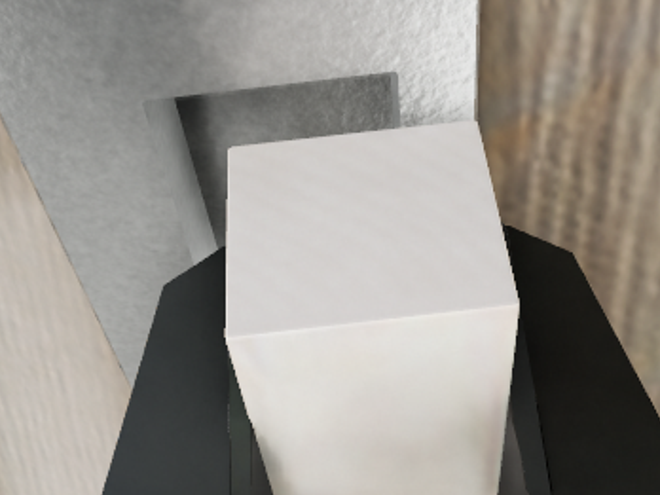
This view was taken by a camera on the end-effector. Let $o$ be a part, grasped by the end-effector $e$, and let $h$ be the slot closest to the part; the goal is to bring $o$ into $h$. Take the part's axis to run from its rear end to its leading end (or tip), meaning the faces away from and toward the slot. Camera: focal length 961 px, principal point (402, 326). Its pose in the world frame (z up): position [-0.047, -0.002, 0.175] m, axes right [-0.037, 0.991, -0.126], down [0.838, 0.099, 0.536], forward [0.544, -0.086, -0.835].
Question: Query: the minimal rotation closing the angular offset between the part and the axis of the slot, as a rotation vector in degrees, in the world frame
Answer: [0, 0, 0]
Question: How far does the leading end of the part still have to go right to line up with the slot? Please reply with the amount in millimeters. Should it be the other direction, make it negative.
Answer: -9.0
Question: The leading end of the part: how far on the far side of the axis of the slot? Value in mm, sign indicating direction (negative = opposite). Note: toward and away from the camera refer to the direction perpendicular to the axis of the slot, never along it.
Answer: 1.8
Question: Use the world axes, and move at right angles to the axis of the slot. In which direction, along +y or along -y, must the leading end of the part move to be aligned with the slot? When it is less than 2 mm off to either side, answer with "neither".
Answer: -y
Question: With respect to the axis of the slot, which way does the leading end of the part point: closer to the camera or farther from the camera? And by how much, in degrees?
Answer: 0 deg
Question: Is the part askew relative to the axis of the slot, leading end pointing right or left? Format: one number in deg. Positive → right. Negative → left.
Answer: 0
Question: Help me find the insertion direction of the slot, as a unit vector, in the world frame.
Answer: [-0.33, -0.23, -0.92]
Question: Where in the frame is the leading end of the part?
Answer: (367, 292)
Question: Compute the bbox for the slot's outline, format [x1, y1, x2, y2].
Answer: [139, 71, 413, 389]
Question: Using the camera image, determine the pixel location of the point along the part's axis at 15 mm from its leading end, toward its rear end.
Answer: (376, 379)
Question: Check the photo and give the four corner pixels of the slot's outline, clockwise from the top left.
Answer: (139, 95), (397, 71), (413, 370), (234, 389)
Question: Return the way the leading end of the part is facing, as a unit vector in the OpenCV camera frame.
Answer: [-0.10, -0.80, 0.60]
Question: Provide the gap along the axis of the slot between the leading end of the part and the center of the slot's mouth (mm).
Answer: 5.8
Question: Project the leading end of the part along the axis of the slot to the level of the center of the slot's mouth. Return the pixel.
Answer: (364, 262)
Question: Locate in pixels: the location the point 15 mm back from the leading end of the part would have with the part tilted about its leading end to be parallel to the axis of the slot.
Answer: (375, 378)
